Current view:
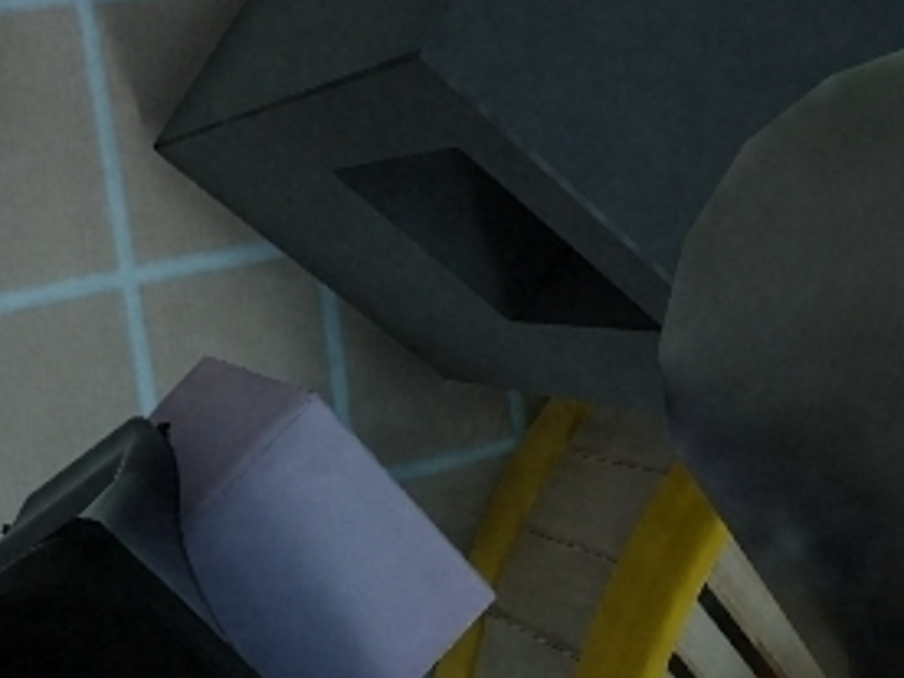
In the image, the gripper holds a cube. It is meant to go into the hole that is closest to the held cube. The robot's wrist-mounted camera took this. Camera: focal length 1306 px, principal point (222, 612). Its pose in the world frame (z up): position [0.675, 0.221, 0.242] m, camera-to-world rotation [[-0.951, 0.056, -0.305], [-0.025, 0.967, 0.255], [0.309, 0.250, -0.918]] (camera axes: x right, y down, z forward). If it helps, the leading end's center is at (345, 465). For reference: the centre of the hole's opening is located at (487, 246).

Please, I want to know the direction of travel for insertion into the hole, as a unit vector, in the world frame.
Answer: [-0.55, -0.83, 0.00]
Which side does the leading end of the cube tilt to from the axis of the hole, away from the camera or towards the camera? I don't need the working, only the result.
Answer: Away
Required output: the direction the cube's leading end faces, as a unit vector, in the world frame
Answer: [-0.70, -0.72, -0.01]
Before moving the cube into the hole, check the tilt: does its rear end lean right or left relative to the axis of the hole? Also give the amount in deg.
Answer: 9° left
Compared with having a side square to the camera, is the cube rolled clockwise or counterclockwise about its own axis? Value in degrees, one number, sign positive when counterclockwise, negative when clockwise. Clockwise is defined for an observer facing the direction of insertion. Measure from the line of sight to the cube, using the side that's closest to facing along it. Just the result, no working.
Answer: -26
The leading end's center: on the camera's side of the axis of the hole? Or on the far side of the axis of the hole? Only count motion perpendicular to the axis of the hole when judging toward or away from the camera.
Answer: Camera's side
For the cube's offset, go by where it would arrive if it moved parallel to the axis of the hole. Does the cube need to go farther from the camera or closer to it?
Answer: Farther from the camera, by 11.2 mm.
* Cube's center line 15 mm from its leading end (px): (265, 552)
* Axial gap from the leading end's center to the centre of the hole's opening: 36.0 mm
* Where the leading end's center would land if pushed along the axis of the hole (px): (503, 225)
